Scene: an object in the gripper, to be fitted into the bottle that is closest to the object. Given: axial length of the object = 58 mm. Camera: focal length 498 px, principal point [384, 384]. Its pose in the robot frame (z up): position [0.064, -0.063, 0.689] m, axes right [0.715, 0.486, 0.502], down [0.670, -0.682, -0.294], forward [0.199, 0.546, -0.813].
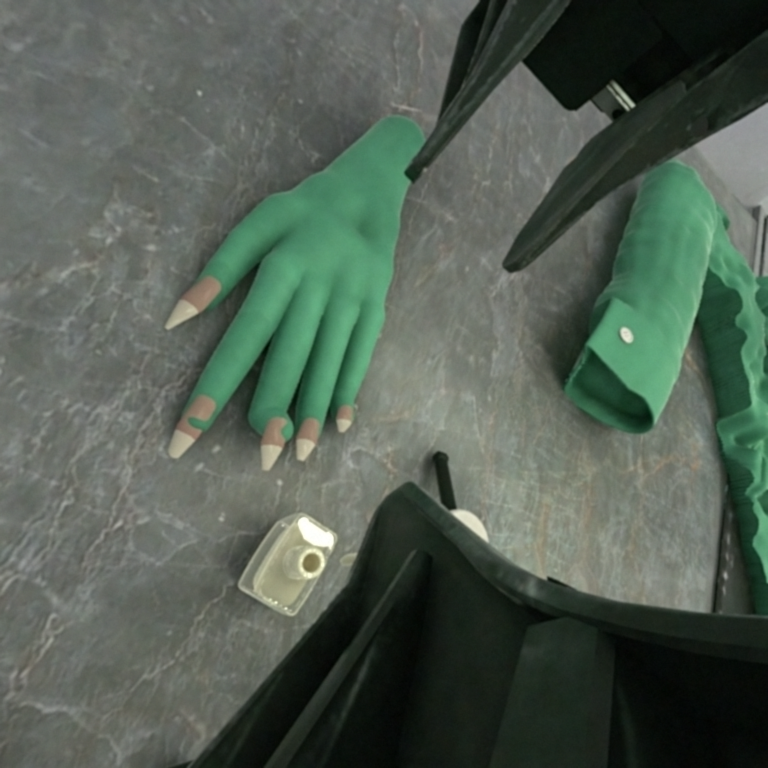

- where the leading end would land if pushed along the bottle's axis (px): [306, 561]
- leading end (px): [343, 560]
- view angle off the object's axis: 29°
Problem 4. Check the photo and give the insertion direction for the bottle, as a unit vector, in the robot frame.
[0.00, 0.00, -1.00]
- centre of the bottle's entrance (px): [311, 562]
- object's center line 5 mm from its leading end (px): [351, 559]
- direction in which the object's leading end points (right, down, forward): [-0.55, 0.34, 0.77]
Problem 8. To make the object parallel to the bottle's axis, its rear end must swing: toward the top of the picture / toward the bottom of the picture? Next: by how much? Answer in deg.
down, 3°
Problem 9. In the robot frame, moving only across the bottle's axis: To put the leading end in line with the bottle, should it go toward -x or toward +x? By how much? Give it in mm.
+x, 1.8 mm
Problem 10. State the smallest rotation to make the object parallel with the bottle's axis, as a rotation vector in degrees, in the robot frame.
[4, -1, 0]
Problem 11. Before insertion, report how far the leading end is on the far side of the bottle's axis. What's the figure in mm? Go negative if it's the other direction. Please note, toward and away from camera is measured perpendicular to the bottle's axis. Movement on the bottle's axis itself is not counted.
-1.8
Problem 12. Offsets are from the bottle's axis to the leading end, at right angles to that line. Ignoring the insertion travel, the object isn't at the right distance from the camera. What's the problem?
It's too close to the camera.
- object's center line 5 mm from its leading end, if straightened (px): [350, 560]
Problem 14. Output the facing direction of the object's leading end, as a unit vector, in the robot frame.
[-0.01, -0.08, -1.00]
